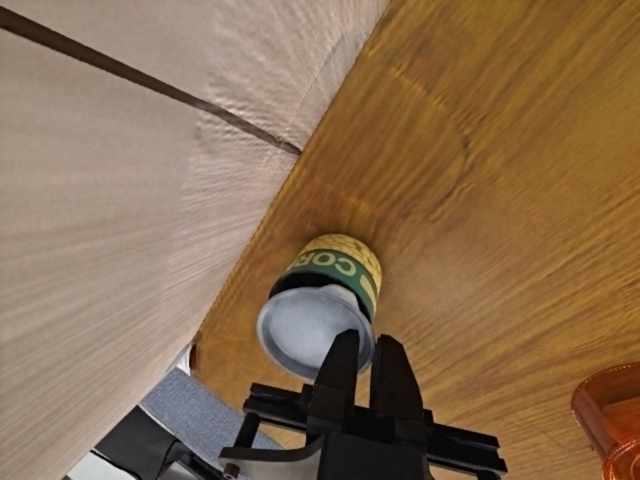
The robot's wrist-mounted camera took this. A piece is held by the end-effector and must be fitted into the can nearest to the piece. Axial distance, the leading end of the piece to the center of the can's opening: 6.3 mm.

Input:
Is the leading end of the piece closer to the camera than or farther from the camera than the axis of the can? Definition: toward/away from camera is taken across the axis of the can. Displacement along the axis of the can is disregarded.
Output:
farther

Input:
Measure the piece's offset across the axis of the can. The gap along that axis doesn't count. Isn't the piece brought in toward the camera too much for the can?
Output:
No

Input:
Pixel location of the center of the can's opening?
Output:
[317, 317]

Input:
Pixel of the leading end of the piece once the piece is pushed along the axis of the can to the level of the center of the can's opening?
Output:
[320, 322]

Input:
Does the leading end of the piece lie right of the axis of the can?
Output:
yes

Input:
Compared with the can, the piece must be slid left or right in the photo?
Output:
Left

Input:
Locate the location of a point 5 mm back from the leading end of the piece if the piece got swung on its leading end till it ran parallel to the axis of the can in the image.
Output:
[313, 336]

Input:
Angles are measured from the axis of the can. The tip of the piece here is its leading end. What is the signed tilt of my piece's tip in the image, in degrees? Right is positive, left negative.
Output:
-5°

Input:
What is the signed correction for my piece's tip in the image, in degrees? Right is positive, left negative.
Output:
5°

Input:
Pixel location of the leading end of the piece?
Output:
[316, 329]

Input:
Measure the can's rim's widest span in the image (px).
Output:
106 px

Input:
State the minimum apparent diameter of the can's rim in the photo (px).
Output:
77 px

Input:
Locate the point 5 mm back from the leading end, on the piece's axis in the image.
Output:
[314, 336]

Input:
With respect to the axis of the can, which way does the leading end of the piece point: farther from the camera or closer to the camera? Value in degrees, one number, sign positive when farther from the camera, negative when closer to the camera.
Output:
3

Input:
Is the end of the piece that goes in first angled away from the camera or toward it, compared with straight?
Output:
away

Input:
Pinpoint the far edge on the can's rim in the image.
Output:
[302, 349]
